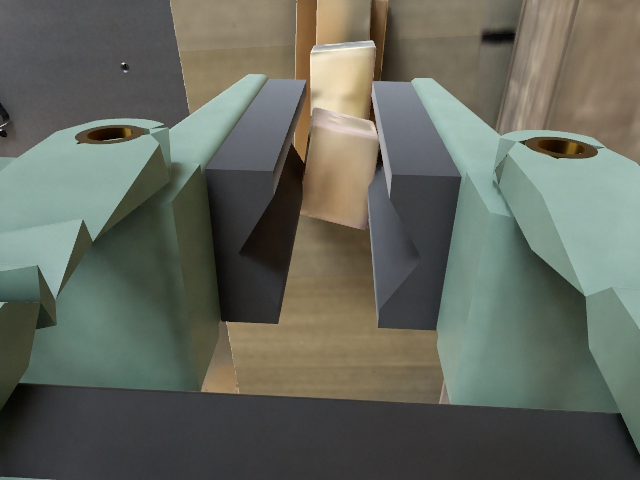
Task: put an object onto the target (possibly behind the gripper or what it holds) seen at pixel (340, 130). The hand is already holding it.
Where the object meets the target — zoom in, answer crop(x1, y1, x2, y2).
crop(170, 0, 500, 330)
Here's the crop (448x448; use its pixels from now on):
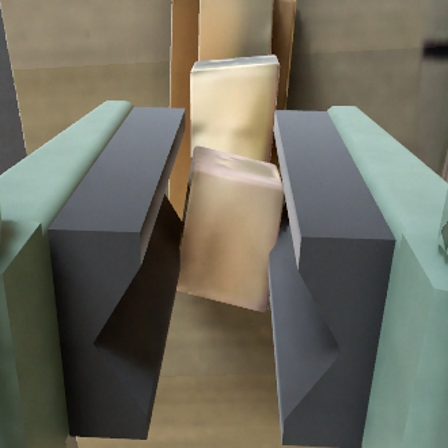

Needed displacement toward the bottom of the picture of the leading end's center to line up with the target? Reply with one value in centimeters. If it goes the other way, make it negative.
0.55

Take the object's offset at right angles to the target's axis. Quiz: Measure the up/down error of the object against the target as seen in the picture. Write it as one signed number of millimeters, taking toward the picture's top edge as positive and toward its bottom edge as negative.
+5.5 mm

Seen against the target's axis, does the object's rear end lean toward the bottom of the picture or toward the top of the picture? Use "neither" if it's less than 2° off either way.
neither
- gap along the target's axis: 4.26 cm
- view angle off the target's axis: 16°
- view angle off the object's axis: 19°

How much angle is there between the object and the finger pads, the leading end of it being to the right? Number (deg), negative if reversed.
0
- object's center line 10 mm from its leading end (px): [228, 238]
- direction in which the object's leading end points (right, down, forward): [0.05, -0.47, 0.88]
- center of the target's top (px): [232, 177]
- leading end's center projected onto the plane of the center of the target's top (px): [233, 152]
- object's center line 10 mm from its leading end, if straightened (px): [228, 238]
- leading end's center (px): [229, 216]
